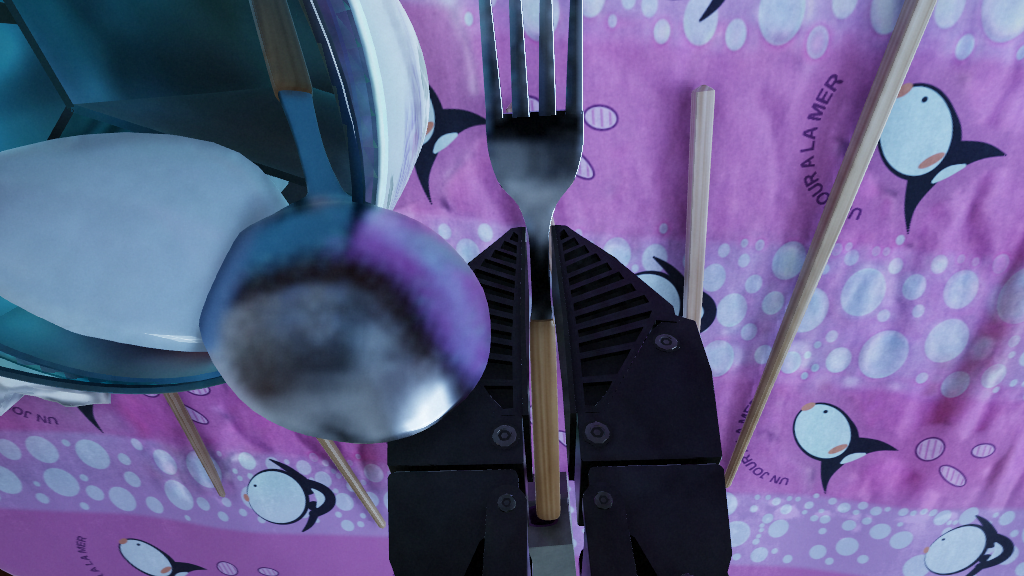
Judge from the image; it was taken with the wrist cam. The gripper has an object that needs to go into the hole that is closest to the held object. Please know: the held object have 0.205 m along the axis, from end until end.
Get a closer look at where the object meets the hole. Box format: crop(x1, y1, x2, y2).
crop(510, 450, 610, 550)
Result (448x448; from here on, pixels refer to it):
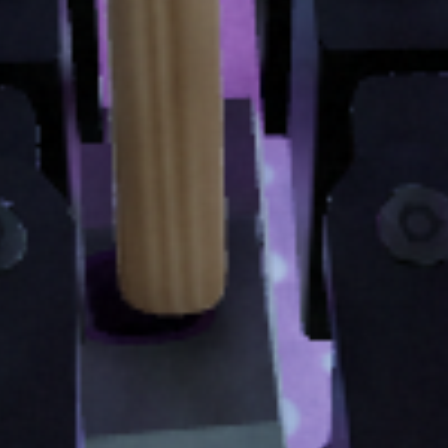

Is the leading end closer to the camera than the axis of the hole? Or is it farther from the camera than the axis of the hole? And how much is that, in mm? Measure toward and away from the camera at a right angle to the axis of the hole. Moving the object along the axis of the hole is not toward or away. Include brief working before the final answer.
Leading end at (172, 292), hole at (142, 294)
Gap along the axis ≈ 0.5 mm
Pushed straight in, it lands at (172, 295)
Its miss has a component of 6.0 px closer to the camera
Scale that way ≈ 10.17 px/mm
Offset = 6.0 / 10.17 = 0.6 mm
Answer: 0.6 mm closer

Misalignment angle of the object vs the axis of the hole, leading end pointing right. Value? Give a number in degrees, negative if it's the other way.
-4

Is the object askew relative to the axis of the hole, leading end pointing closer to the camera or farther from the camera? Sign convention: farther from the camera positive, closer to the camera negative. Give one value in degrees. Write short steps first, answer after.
Leading end at (172, 292)
30 mm back along its center line: (165, 94)
If it were straight, that would be at (145, 123)
The difference has a component of 25.8 px farther from the camera
At about 10.34 px/mm, that's 25.8 / 10.34 = 2.5 mm
Its rear end leans asin(2.5 / 30) = 5° that way, so its leading end points closer to the camera
Answer: -5
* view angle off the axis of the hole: 27 degrees
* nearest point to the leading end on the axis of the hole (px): (142, 291)
